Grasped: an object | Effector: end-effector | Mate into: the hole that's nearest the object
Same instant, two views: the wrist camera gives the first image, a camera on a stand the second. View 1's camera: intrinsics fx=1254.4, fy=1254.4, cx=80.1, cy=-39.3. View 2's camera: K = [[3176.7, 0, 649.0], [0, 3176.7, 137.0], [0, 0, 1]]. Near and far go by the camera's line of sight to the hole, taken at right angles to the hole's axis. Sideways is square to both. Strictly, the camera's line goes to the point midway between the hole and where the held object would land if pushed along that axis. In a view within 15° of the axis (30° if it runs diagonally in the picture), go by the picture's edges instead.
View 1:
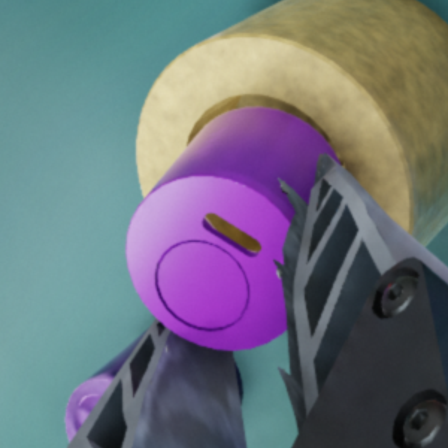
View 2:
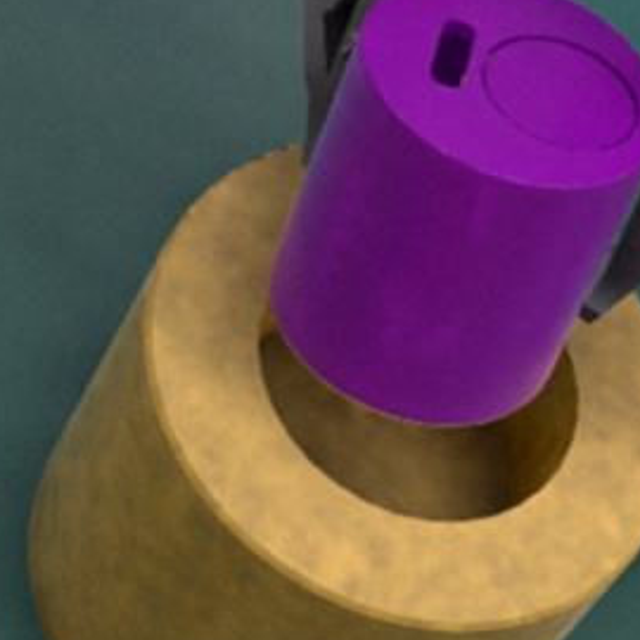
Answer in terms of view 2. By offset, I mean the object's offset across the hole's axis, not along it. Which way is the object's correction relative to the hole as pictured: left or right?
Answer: Right
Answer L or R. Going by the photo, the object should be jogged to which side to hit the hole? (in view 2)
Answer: R
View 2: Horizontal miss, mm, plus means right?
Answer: -3.5 mm
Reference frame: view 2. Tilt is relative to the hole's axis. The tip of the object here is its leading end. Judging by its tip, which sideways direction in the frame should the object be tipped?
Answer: Left
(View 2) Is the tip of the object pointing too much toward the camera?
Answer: Yes
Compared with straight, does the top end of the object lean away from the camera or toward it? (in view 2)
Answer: away
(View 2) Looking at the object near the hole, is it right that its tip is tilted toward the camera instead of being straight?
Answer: Yes
